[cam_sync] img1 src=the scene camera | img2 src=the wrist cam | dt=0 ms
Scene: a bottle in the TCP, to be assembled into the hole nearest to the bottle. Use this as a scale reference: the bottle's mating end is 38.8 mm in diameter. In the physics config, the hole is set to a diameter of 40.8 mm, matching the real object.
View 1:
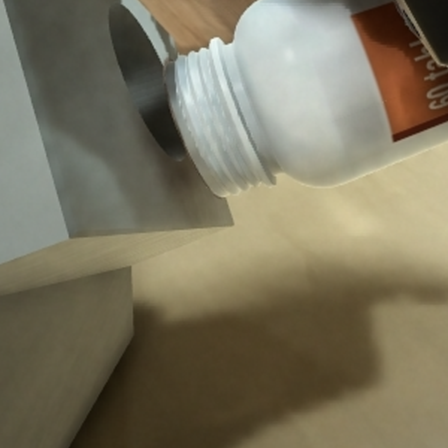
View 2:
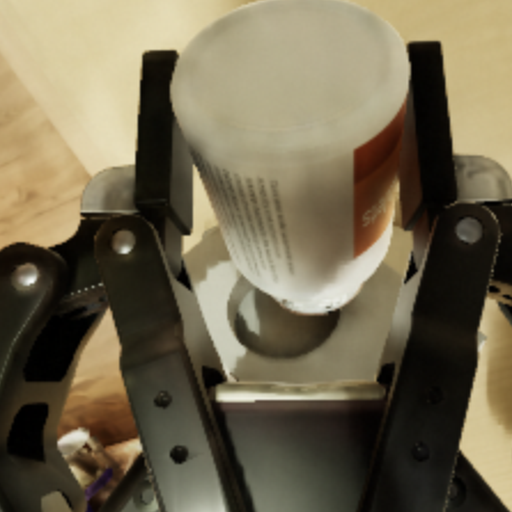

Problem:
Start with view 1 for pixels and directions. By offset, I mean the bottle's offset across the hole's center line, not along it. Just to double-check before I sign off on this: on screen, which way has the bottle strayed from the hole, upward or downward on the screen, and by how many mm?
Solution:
Downward, 14.1 mm

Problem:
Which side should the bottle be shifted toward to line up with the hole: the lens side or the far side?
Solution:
the far side
